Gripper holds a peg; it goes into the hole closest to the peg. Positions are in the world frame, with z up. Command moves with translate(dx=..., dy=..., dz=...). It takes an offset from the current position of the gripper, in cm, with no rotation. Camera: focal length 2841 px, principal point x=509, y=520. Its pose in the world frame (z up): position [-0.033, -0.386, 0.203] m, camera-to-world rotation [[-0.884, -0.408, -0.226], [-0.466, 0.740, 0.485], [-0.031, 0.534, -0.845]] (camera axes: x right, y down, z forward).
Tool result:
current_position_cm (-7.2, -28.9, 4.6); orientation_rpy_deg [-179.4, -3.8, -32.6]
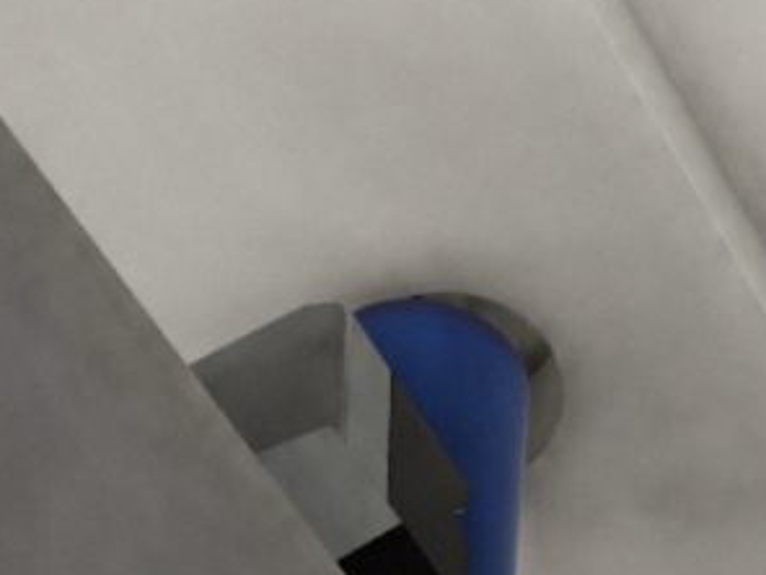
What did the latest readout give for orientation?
[-179.4, -3.8, -32.6]

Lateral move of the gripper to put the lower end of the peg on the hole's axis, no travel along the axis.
translate(dx=-0.3, dy=0.1, dz=0.0)

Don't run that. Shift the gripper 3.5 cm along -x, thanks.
translate(dx=-3.5, dy=0.0, dz=0.0)
